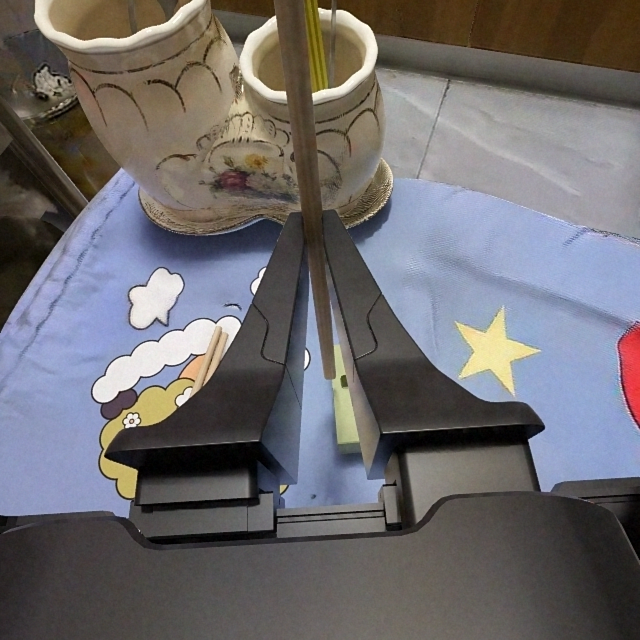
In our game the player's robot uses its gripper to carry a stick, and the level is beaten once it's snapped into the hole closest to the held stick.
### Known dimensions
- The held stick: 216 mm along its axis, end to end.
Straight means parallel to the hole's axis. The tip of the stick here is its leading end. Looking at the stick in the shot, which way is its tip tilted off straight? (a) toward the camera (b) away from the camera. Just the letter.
a

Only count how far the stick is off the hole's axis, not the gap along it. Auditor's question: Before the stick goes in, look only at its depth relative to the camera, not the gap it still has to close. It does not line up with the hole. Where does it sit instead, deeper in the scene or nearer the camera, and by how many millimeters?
Nearer the camera, 1.3 mm

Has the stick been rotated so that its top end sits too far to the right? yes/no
yes

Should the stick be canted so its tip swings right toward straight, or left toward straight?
Right

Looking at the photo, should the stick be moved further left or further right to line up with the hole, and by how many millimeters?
Further right, 9.1 mm

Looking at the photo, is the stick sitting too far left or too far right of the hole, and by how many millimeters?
Too far left, 9.1 mm

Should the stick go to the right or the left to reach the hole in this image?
The right
